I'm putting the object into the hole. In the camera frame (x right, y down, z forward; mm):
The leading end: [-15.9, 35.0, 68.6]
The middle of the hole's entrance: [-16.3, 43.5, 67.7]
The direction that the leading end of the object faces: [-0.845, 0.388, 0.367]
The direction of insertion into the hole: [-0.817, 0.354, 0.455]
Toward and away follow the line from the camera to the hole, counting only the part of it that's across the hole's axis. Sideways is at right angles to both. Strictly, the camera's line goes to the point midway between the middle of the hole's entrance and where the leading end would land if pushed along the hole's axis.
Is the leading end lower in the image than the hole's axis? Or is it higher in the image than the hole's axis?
higher
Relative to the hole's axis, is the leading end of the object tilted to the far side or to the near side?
near side
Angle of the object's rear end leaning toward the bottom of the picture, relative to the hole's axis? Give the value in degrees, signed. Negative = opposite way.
-4
